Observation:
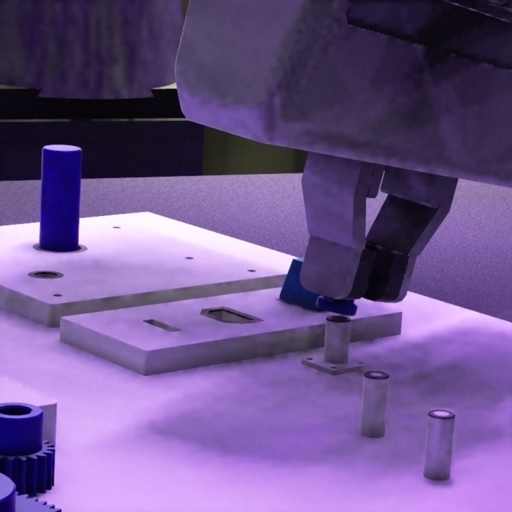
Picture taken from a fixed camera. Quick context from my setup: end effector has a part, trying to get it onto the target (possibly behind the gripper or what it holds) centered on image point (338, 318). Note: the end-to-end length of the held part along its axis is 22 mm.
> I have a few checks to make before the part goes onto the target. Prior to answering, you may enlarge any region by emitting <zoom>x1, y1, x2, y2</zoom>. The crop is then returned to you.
<zoom>280, 250, 380, 350</zoom>
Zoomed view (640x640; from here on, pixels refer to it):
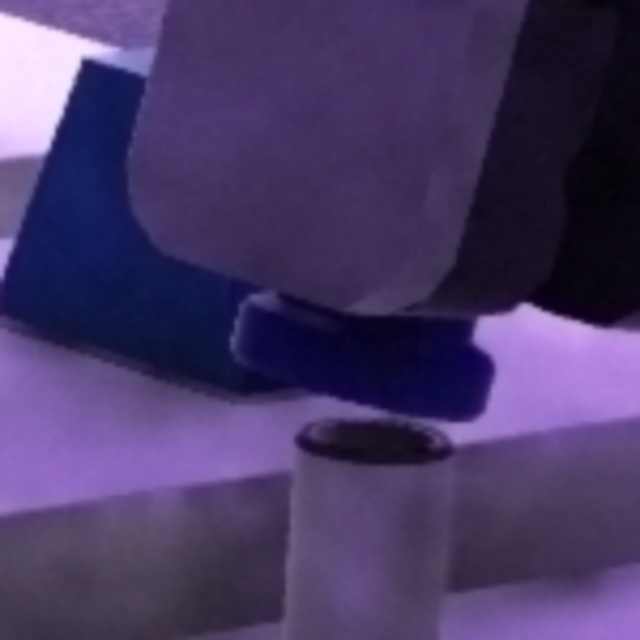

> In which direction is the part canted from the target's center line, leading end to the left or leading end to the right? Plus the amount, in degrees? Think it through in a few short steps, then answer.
Leading end at [355, 388]
10 mm back along its center line: [402, 204]
If it were straight, that would be at [367, 202]
The difference has a component of 34.9 px to the right
At about 19.17 px/mm, that's 34.9 / 19.17 = 1.8 mm
Its back end leans asin(1.8 / 10) = 10° that way, so its leading end points to the left
So: 10° left

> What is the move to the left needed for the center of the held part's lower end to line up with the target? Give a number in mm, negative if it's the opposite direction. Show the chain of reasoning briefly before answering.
Leading end at [355, 388], target at [374, 435]
Gap along the axis ≈ 2.9 mm
Pushed straight on, it lands at [352, 441]
Its miss has a component of 22.5 px to the left
Scale that way ≈ 19.08 px/mm
Offset = 22.5 / 19.08 = 1.2 mm
So: -1.2

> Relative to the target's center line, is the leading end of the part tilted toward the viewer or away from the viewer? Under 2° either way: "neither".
Toward

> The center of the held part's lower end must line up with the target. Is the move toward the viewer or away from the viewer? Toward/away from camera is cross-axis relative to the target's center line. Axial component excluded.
Away

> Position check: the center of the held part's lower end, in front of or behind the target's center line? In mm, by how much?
1.7 mm in front

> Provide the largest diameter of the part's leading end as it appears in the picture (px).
262

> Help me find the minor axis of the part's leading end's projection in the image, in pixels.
31

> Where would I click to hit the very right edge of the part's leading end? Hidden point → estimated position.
[483, 420]

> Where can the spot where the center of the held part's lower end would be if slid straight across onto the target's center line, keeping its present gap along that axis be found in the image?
[378, 382]
